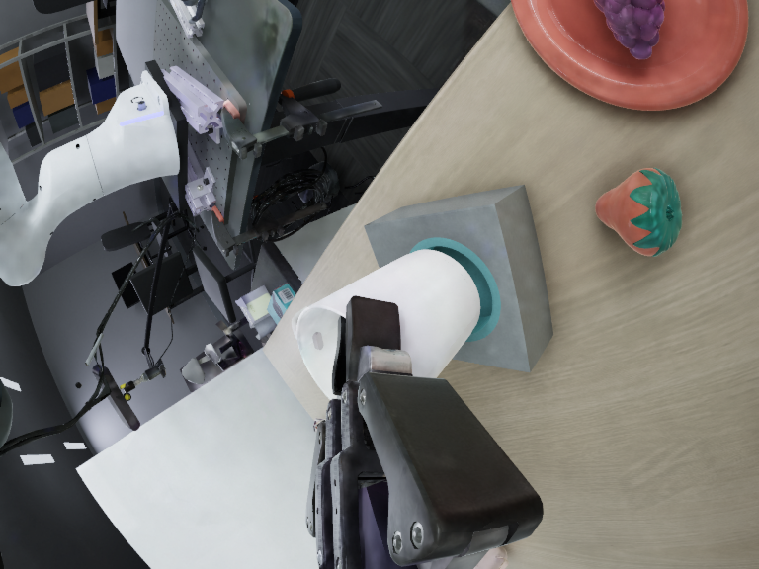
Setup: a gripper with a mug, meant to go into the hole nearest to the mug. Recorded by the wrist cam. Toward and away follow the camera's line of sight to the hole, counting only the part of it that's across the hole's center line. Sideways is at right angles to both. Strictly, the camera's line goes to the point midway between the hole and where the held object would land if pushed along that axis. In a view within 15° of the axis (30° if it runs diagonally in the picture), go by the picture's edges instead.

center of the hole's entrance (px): (449, 292)
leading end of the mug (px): (436, 296)
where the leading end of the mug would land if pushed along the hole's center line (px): (452, 283)
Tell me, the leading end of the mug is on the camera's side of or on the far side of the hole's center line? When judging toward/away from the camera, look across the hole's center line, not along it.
camera's side
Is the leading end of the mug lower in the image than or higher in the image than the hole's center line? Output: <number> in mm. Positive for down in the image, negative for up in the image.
-3.8
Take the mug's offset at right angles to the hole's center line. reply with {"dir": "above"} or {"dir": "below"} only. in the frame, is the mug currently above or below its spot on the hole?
{"dir": "above"}
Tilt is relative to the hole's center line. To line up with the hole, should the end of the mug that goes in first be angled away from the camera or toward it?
toward
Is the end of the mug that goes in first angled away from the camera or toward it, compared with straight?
away
